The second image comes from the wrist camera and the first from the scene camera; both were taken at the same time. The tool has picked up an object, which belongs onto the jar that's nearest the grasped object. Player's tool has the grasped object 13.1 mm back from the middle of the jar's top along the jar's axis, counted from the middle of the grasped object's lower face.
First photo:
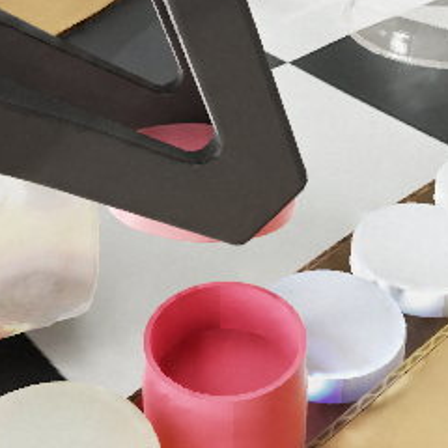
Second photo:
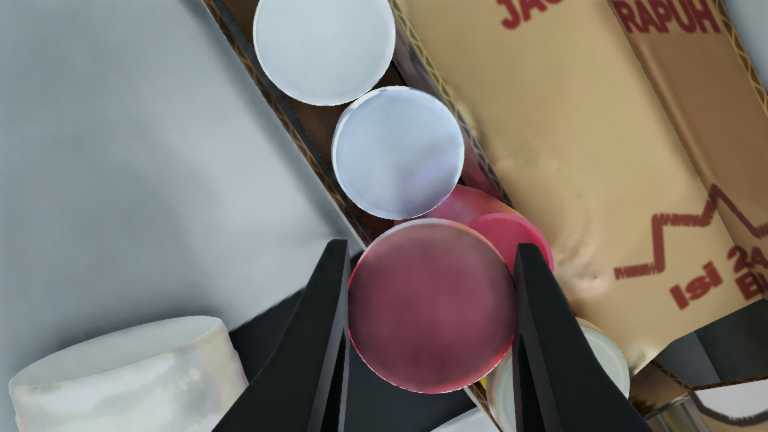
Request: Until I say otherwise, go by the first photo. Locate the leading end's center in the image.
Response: (201, 203)

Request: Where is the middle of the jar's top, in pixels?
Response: (225, 336)

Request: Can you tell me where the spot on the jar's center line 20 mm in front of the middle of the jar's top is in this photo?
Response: (225, 232)

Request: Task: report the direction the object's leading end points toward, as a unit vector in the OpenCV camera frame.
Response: [-0.07, 0.98, 0.21]

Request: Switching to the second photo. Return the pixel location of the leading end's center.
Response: (431, 300)

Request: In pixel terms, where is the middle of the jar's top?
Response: (495, 273)

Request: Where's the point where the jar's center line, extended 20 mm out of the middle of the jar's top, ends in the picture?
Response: (529, 303)

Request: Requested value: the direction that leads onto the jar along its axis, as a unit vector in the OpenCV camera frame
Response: [-0.19, -0.20, 0.96]

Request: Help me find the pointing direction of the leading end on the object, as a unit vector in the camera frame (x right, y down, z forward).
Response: [0.05, -0.09, 0.99]

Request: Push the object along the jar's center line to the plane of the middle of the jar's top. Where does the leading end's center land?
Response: (415, 280)

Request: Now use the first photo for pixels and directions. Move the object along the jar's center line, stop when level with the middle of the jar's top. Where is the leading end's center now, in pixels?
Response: (202, 266)

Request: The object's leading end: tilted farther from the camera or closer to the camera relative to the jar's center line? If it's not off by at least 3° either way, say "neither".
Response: closer

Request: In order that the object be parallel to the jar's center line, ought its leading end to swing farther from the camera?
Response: yes

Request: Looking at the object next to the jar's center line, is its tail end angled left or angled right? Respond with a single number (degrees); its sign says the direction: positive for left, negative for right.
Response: -4

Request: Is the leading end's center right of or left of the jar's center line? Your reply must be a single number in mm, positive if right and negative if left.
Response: -4

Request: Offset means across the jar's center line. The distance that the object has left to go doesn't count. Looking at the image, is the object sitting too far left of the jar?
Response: Yes

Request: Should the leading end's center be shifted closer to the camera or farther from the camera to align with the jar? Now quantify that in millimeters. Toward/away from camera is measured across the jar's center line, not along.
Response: 16 mm closer
